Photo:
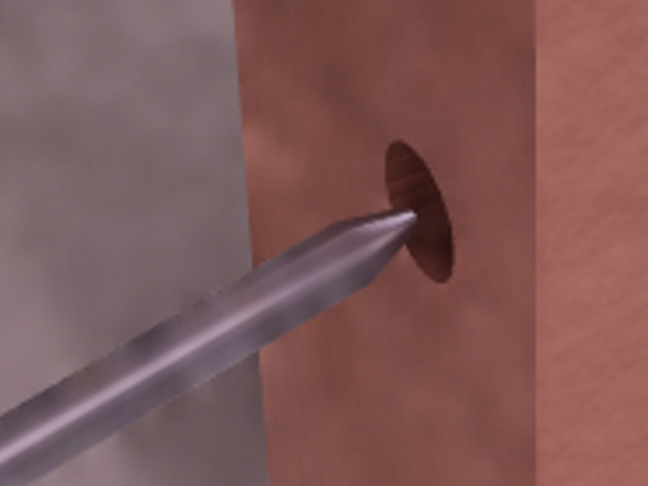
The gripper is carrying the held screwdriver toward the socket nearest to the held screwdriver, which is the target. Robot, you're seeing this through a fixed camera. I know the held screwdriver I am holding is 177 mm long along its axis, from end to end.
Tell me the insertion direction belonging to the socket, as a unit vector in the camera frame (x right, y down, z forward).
[0.89, -0.27, 0.37]
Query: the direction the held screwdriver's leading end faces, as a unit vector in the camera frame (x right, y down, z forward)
[0.83, -0.46, 0.31]
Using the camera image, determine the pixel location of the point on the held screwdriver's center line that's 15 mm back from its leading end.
(206, 341)
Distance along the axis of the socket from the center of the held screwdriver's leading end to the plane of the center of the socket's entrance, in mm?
2 mm
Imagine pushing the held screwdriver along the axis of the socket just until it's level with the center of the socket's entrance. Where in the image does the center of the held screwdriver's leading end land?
(445, 205)
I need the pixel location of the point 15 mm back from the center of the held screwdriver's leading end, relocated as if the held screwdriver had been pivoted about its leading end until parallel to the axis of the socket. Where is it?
(192, 297)
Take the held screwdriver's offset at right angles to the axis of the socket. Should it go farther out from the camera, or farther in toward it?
Farther out from the camera, 5 mm.
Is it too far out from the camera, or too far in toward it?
Too far in toward the camera, 5 mm.
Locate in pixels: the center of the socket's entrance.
(418, 211)
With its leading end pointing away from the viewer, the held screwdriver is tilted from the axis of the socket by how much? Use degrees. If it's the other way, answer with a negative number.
-5
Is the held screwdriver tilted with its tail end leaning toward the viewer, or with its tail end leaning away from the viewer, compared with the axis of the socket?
Away
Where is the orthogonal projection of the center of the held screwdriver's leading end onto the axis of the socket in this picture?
(386, 223)
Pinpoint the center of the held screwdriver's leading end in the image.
(412, 217)
